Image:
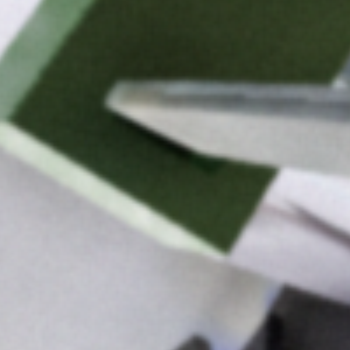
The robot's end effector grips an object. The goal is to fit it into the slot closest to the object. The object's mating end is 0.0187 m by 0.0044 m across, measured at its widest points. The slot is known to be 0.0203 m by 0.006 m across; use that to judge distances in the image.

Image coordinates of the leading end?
[162, 118]
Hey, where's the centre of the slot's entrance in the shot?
[173, 130]
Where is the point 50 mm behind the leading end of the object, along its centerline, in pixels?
[254, 128]
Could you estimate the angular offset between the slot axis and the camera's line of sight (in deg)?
19 deg
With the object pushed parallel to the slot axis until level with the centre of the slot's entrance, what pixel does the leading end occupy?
[148, 117]
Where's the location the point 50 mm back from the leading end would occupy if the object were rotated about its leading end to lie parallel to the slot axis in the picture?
[292, 125]
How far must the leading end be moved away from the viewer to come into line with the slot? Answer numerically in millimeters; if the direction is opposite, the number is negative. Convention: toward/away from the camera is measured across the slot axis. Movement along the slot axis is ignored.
4.3
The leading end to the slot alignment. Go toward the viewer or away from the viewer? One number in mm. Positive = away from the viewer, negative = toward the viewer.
4.3
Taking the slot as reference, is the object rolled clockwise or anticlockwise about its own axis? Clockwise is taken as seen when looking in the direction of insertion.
anticlockwise
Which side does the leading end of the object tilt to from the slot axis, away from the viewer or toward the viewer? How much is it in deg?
away, 6 deg
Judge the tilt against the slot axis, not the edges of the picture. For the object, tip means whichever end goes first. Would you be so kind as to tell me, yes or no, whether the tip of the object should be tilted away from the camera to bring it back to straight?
No
